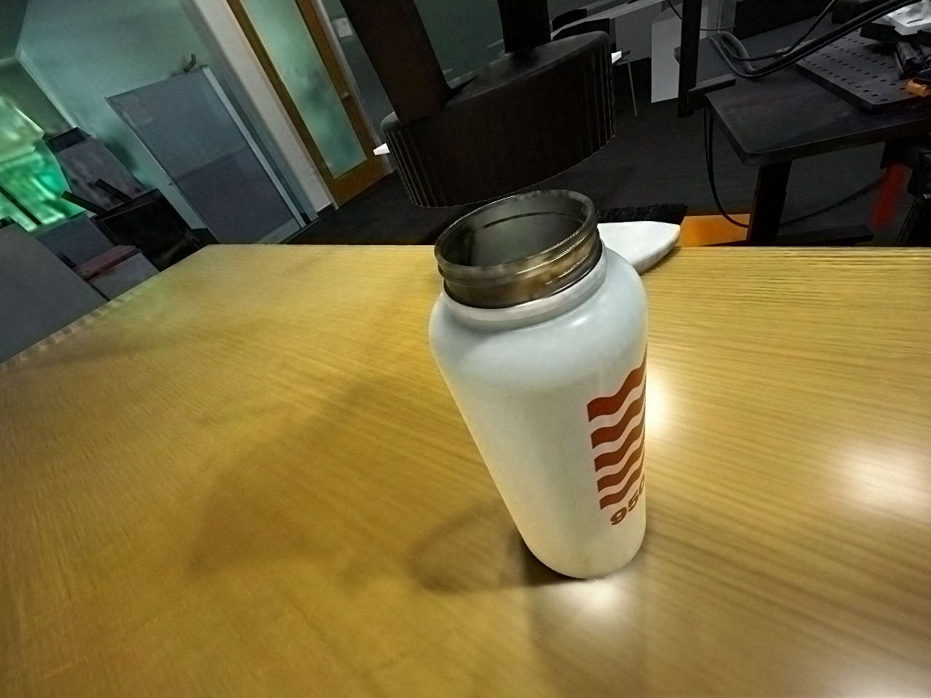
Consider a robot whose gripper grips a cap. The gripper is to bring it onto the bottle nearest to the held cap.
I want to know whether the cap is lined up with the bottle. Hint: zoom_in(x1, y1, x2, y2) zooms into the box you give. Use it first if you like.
zoom_in(320, 0, 700, 380)
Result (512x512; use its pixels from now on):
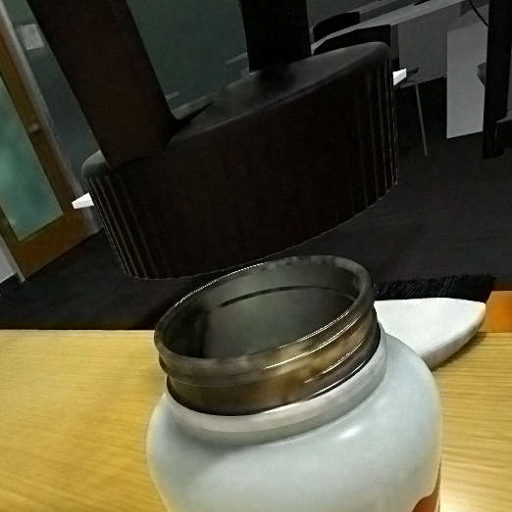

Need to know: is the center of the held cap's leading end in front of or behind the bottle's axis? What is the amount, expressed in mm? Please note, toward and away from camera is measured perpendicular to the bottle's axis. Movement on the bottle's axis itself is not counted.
1.8 mm behind

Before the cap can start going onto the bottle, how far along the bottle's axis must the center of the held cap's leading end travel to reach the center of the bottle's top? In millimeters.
20.5 mm

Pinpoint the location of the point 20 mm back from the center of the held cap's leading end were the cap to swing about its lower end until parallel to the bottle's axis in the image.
[228, 121]

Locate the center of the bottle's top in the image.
[255, 301]

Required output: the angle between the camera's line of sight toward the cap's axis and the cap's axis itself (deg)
76

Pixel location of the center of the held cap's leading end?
[249, 216]

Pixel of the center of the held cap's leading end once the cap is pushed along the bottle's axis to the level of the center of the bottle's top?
[267, 295]

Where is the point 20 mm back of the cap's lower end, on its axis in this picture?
[226, 121]

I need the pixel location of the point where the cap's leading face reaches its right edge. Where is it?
[393, 165]
